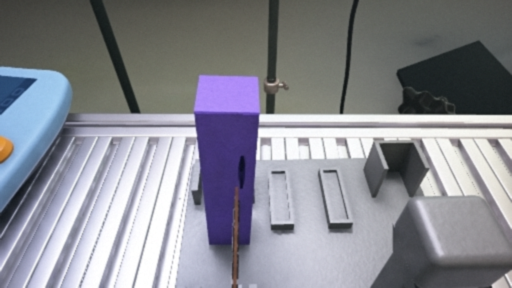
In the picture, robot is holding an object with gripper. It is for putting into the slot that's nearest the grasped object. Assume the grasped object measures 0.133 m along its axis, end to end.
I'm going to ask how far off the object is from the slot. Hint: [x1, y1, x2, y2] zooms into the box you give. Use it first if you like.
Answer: [120, 68, 340, 288]
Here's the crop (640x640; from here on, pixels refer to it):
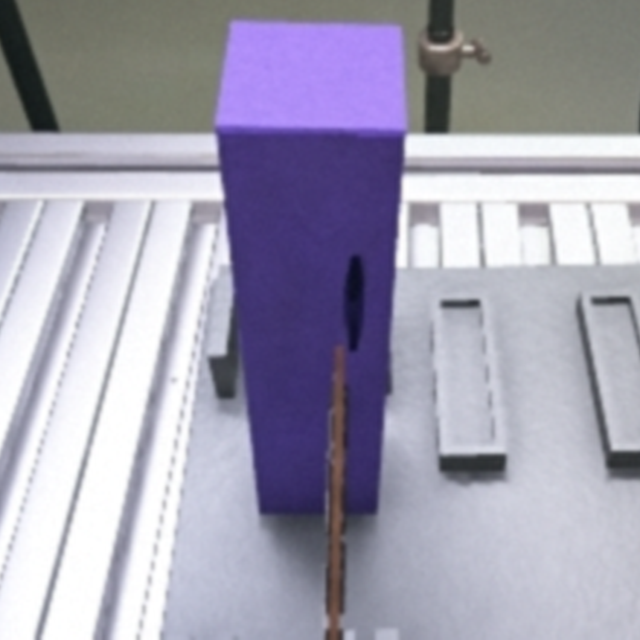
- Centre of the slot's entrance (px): (353, 306)
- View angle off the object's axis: 75.6 degrees
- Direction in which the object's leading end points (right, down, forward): [0.00, -0.92, 0.39]
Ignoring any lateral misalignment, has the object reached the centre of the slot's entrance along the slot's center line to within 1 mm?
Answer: No
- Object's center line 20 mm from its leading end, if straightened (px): (338, 461)
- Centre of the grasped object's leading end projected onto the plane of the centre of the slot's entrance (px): (341, 297)
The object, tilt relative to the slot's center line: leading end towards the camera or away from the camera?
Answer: Towards
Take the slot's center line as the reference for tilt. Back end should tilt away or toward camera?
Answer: toward
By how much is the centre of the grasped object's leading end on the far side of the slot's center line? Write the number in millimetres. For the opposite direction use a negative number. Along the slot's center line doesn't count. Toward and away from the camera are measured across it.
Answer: -2.8
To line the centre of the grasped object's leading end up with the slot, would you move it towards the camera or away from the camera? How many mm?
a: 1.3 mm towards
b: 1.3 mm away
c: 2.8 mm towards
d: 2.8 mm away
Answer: d
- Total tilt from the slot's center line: 20.7 degrees
